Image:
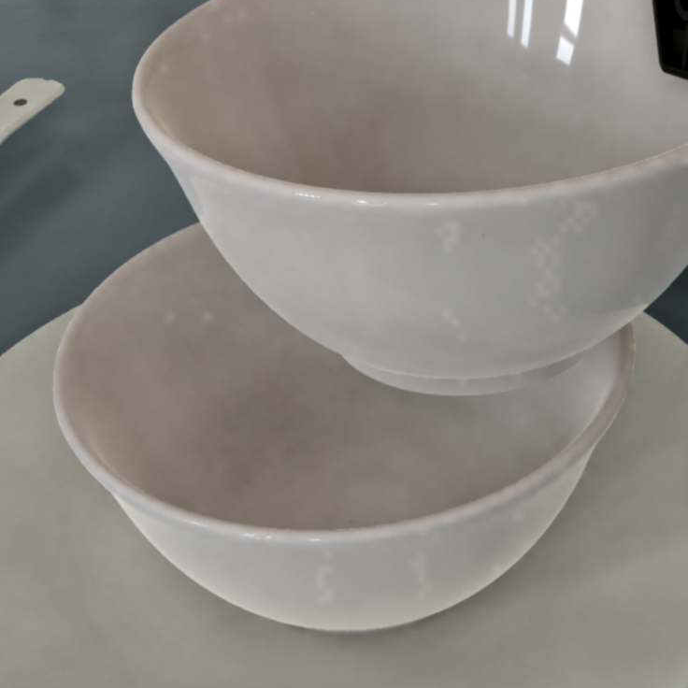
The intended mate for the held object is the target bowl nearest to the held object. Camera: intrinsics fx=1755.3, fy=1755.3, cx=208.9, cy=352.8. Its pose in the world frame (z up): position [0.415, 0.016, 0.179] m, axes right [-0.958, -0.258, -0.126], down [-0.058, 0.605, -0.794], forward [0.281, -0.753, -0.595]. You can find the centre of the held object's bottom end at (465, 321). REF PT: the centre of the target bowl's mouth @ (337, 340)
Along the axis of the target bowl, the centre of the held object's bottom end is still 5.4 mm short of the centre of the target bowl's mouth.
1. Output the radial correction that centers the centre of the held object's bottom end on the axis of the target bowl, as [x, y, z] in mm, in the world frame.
[24.7, 1.1, 0.0]

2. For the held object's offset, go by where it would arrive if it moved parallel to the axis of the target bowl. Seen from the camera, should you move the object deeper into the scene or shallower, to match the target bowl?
Deeper

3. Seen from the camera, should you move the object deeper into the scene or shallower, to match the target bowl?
Deeper

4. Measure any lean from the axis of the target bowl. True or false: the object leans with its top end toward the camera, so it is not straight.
False

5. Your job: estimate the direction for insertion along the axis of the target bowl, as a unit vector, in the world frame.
[0.00, 0.00, -1.00]

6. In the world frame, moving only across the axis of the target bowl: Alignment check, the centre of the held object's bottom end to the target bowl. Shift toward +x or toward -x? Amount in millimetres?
+x, 24.7 mm

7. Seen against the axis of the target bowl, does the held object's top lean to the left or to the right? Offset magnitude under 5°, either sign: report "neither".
neither

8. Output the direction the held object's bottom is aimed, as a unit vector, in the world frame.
[-0.01, 0.09, -1.00]

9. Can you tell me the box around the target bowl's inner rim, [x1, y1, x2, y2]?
[65, 192, 620, 527]

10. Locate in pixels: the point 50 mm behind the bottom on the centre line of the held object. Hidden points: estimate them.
(455, 74)

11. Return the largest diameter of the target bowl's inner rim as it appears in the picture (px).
554 px

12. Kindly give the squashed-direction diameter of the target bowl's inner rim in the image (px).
333 px

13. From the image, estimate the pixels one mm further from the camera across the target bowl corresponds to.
3.1

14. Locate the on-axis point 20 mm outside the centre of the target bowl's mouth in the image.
(328, 254)

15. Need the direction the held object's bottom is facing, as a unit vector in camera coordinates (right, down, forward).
[0.11, 0.84, 0.53]

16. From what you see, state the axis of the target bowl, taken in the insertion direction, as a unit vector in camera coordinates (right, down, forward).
[0.13, 0.79, 0.59]

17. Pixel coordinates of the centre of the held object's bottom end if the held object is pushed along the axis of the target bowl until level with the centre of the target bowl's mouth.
(466, 344)
